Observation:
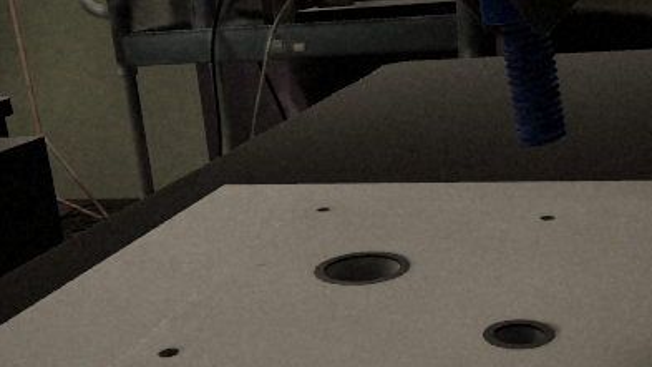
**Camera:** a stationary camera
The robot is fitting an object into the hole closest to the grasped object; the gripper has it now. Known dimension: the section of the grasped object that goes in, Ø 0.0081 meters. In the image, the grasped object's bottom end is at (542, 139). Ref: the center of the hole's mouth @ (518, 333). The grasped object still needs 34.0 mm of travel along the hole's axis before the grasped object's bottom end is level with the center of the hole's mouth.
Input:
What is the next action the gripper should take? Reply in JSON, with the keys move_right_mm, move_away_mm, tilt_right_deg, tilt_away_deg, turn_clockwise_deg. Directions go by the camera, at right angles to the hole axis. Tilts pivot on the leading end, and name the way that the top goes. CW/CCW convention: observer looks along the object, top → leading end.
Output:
{"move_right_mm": -4.7, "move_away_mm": -2.0, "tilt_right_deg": 7, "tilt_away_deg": 2, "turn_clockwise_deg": 0}
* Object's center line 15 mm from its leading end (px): (528, 48)
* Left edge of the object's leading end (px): (517, 143)
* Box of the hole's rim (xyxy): [493, 323, 544, 344]
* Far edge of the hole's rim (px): (518, 323)
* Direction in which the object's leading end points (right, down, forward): [0.21, 0.93, 0.31]
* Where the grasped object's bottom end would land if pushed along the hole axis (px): (545, 329)
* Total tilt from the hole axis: 8 degrees
